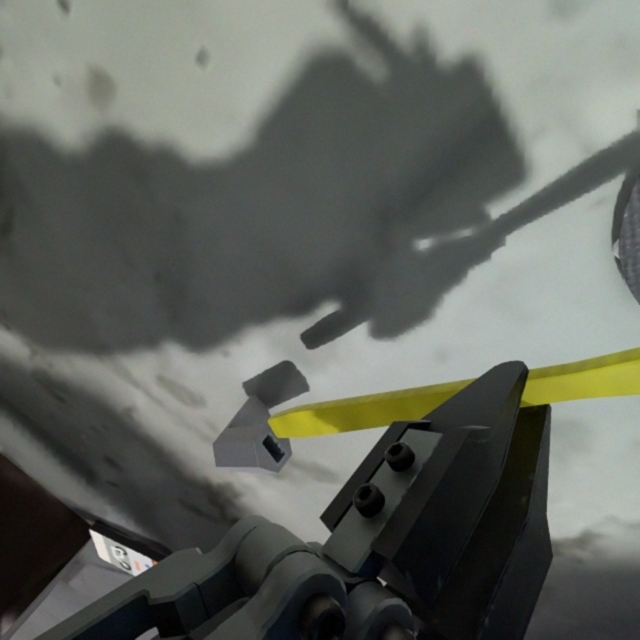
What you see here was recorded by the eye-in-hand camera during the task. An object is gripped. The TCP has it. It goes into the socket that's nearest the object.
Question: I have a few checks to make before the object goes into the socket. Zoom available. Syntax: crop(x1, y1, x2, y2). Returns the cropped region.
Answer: crop(200, 340, 370, 510)
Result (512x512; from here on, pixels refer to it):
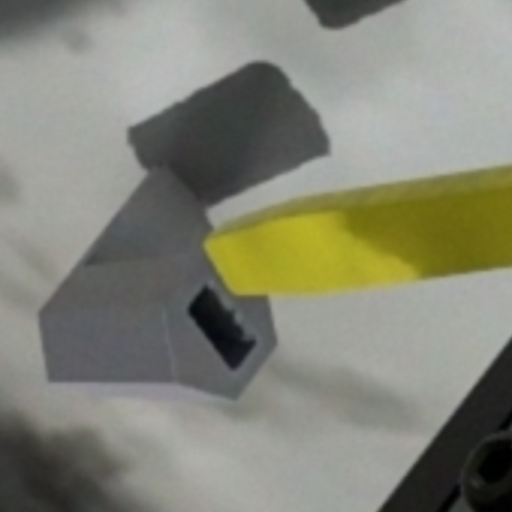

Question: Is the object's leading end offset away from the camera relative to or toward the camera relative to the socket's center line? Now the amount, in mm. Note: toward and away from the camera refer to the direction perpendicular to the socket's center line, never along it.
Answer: Toward, 10.8 mm

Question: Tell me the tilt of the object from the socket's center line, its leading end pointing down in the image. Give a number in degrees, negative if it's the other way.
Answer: 1

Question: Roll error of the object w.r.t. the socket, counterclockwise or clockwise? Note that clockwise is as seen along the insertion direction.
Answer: Clockwise
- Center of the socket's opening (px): (222, 325)
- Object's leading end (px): (227, 257)
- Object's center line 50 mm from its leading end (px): (469, 223)
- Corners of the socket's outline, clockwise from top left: (211, 276), (259, 340), (233, 374), (184, 309)
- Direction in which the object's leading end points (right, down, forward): [-0.67, 0.28, 0.69]
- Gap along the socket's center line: 16.7 mm
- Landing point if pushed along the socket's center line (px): (166, 264)
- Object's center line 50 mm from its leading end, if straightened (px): (472, 228)
